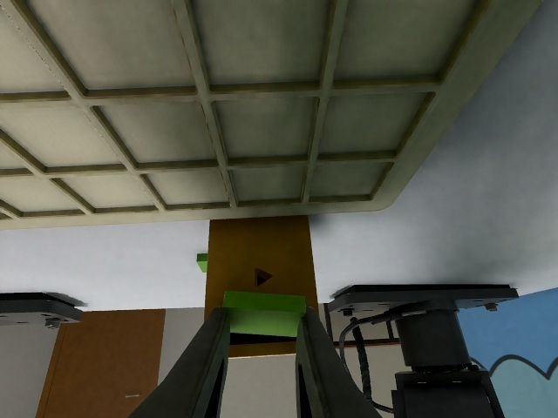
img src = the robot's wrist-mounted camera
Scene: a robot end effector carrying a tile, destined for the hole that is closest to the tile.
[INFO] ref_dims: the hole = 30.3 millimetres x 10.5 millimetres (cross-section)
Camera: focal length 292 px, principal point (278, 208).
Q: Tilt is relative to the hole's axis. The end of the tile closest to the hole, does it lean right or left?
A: It leans left.
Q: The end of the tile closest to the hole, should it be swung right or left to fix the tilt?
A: It should be swung right.
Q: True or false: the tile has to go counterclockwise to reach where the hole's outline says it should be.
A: True.
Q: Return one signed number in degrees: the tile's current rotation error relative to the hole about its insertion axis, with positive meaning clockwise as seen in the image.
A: 6
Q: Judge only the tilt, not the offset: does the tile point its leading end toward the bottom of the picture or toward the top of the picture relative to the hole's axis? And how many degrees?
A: down, 12°
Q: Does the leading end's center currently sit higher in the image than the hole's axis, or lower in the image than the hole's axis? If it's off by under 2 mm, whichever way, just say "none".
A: none
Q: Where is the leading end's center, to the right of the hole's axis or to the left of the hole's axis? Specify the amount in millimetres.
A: right, 0.6 mm
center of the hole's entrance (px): (262, 328)
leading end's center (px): (263, 327)
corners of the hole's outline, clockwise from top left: (223, 316), (300, 311), (302, 340), (222, 345)
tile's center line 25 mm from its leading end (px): (264, 301)
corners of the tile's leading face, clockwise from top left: (230, 317), (297, 322), (296, 337), (228, 332)
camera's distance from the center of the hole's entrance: 12.2 cm
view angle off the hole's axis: 6°
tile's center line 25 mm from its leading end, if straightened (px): (258, 319)
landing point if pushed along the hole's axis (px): (264, 328)
